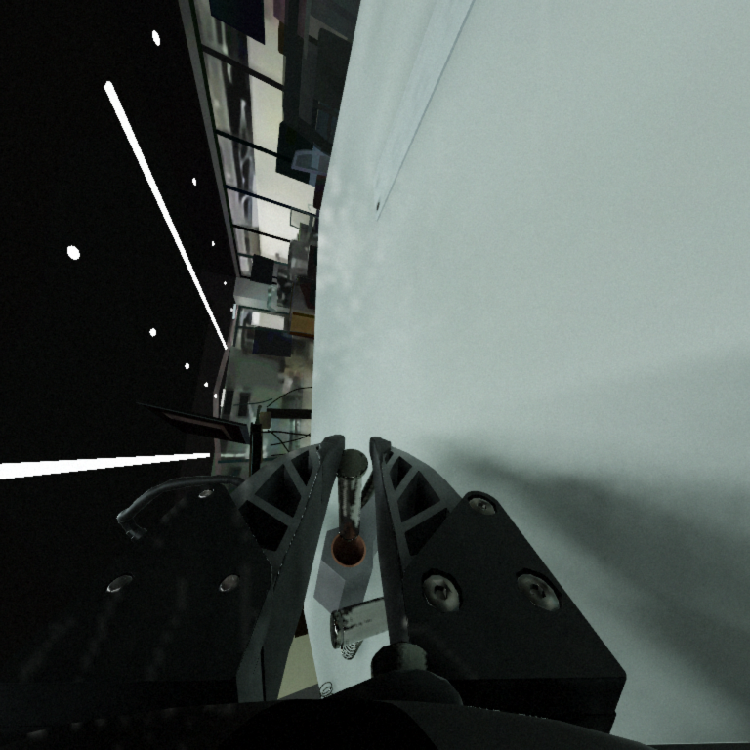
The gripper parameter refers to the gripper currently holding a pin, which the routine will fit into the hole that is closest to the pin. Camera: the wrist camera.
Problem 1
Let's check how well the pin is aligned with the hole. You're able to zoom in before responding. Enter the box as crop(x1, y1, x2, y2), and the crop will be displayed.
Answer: crop(260, 460, 390, 590)
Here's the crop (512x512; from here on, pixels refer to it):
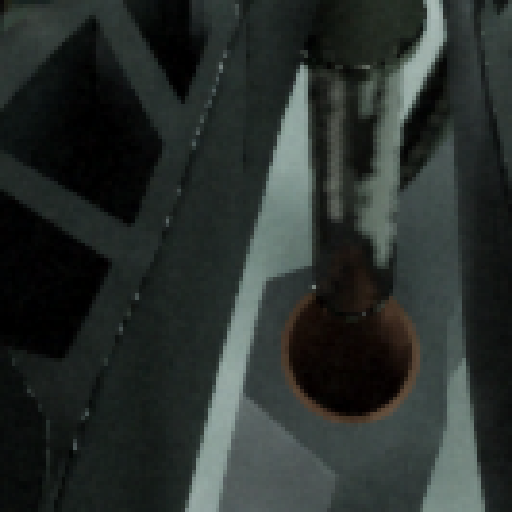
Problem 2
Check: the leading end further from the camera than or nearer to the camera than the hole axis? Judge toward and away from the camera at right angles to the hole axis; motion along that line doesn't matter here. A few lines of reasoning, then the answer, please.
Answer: Leading end at [353, 281], hole at [350, 348]
Gap along the axis ≈ 4.0 mm
Pushed straight in, it lands at [348, 300]
Its miss has a component of 45.0 px further from the camera
Scale that way ≈ 6.82 px/mm
Offset = 45.0 / 6.82 = 6.6 mm
=> Further
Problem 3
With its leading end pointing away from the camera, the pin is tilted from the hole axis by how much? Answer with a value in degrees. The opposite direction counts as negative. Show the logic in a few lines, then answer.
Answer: Leading end at [353, 281]
50 mm back along its center line: [356, 55]
If it were straight, that would be at [418, 1]
The difference has a component of 58.5 px nearer to the camera
At about 5.45 px/mm, that's 58.5 / 5.45 = 10.7 mm
Its rear end leans asin(10.7 / 50) = 12° that way, so its leading end points further from the camera
=> +12
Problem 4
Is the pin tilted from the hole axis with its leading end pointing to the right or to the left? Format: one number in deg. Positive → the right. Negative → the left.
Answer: +7
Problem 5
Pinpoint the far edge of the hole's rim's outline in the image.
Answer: [364, 290]
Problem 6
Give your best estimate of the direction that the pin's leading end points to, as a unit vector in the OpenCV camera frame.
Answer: [-0.06, 0.87, 0.49]
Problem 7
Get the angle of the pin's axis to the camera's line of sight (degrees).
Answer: 27°
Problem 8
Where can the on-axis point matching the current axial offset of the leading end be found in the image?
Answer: [355, 328]
